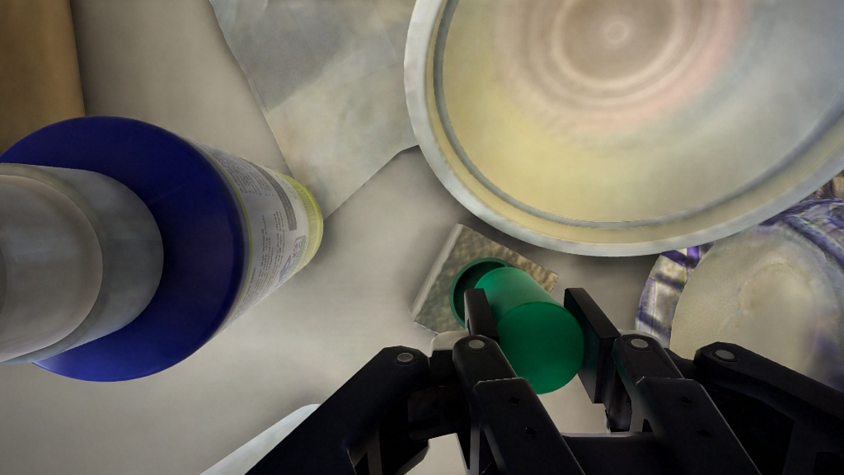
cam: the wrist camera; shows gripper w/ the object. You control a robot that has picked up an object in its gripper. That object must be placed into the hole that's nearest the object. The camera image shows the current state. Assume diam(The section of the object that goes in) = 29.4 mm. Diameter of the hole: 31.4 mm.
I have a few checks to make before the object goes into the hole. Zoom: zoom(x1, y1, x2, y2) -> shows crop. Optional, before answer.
zoom(410, 200, 620, 410)
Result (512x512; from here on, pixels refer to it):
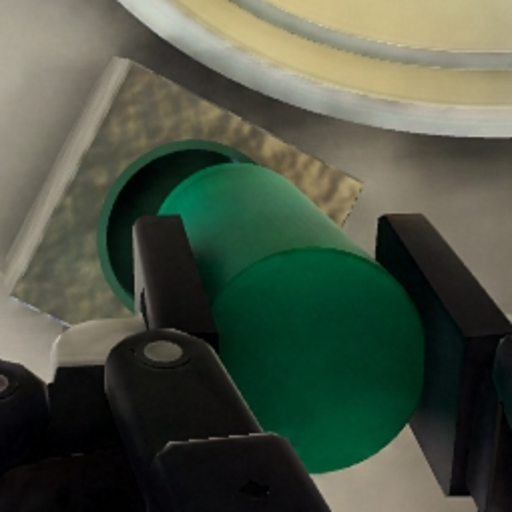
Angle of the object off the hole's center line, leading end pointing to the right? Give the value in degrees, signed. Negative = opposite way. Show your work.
Leading end at (234, 244)
50 mm back along its center line: (296, 339)
If it were straight, that would be at (333, 316)
The difference has a component of 35.4 px to the left
At about 7.34 px/mm, that's 35.4 / 7.34 = 4.8 mm
Its rear end leans asin(4.8 / 50) = 6° that way, so its leading end points to the right
Final answer: 6
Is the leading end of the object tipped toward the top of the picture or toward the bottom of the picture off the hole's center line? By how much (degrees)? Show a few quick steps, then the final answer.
Leading end at (234, 244)
50 mm back along its center line: (296, 339)
If it were straight, that would be at (333, 316)
The difference has a component of 22.7 px toward the bottom of the picture
At about 7.46 px/mm, that's 22.7 / 7.46 = 3.0 mm
Its rear end leans asin(3.0 / 50) = 3° that way, so its leading end points toward the top of the picture
Final answer: Up, 3 degrees
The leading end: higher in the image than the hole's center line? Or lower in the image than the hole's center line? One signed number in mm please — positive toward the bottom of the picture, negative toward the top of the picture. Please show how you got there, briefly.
Leading end at (234, 244), hole at (192, 236)
Gap along the axis ≈ 5.3 mm
Pushed straight in, it lands at (226, 239)
Its miss has a component of 3.3 px toward the bottom of the picture
Scale that way ≈ 5.54 px/mm
Offset = 3.3 / 5.54 = 0.6 mm
Final answer: 0.6
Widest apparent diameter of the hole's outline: 175 px
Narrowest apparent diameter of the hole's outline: 169 px
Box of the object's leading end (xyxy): [150, 162, 317, 326]
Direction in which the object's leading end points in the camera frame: [0.01, -0.12, 0.99]
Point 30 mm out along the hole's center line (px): (237, 272)
